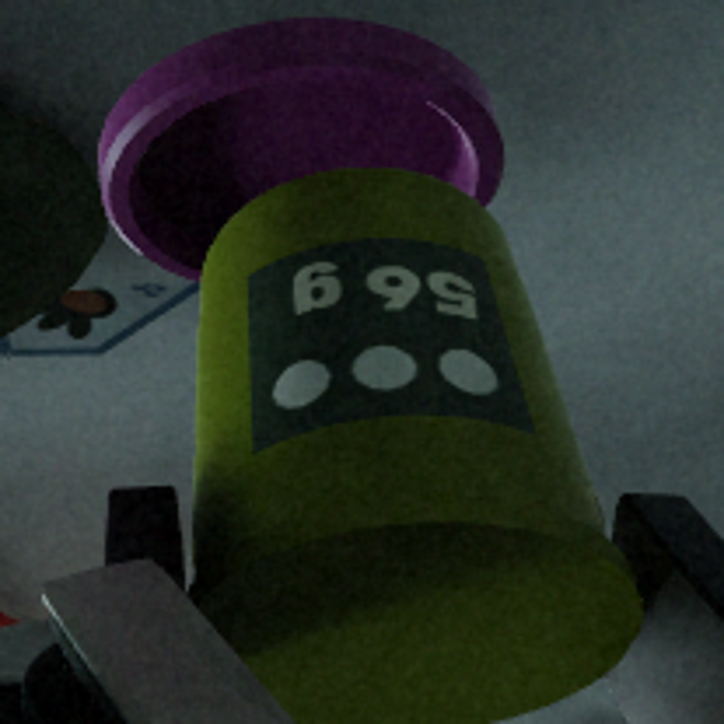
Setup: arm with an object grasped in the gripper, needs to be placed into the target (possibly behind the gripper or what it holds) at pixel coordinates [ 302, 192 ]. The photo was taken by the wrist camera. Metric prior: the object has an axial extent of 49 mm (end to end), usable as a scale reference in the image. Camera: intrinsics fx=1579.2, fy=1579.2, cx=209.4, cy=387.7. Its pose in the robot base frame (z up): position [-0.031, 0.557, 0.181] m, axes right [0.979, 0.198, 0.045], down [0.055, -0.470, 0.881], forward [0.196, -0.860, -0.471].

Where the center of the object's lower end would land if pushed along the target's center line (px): (345, 187)
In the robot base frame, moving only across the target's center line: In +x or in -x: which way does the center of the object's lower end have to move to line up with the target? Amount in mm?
-x, 5 mm
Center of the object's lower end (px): (354, 270)
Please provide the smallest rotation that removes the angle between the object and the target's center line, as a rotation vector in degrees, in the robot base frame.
[8, 3, 0]
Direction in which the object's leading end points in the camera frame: [-0.02, -0.81, 0.59]
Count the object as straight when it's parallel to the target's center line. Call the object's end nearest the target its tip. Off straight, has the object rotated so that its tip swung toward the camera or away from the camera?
Away from the camera
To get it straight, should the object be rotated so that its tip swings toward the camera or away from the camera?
Toward the camera
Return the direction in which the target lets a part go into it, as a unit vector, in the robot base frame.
[0.00, 0.00, -1.00]
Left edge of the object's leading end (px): (201, 285)
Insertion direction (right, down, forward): [-0.04, -0.88, 0.47]
